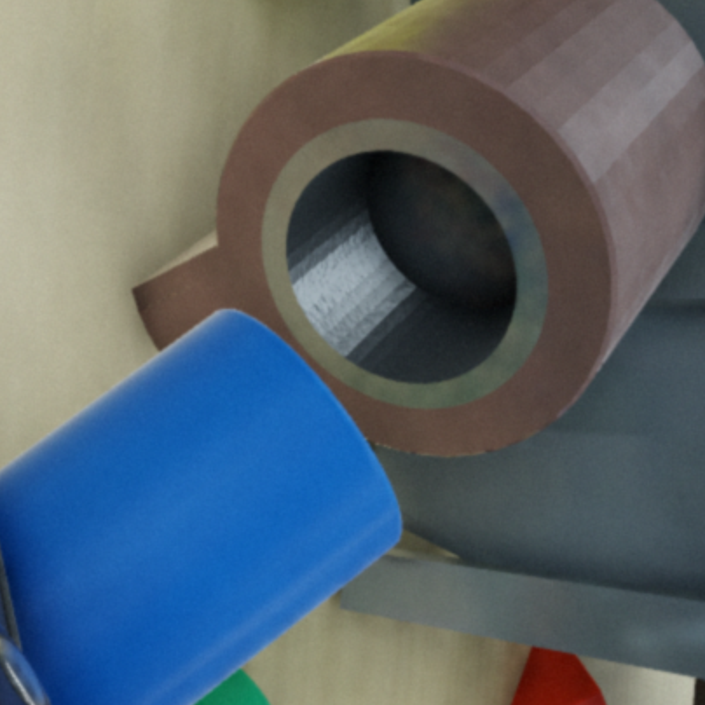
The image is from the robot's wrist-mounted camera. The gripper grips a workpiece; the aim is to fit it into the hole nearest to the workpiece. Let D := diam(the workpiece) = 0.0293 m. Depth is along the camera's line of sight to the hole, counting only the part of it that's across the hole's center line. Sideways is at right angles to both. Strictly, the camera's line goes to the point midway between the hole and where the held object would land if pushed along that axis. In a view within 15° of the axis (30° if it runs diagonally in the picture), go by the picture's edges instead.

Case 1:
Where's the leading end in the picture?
x=307, y=425
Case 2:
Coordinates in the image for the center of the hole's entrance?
x=394, y=273
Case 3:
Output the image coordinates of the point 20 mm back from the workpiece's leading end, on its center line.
x=149, y=545
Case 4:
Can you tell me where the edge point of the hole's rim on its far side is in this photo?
x=325, y=341
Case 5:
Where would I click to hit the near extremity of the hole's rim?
x=476, y=191
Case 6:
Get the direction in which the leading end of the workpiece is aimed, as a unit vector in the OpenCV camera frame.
[0.79, -0.59, 0.15]
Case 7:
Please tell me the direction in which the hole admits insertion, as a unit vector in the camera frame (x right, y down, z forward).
[0.56, -0.51, 0.65]
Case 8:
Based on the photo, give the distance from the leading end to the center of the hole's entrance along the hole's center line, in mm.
36
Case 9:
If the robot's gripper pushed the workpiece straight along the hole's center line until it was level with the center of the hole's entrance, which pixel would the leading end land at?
x=453, y=279
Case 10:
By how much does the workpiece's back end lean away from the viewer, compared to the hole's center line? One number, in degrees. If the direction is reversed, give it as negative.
32
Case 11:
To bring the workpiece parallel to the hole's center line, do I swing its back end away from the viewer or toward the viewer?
toward
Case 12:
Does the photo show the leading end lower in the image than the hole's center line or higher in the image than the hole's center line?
lower
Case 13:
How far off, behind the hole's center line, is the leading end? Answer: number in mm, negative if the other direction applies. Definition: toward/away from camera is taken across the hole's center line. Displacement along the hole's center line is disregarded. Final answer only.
-5
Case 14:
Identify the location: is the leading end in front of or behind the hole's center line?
in front
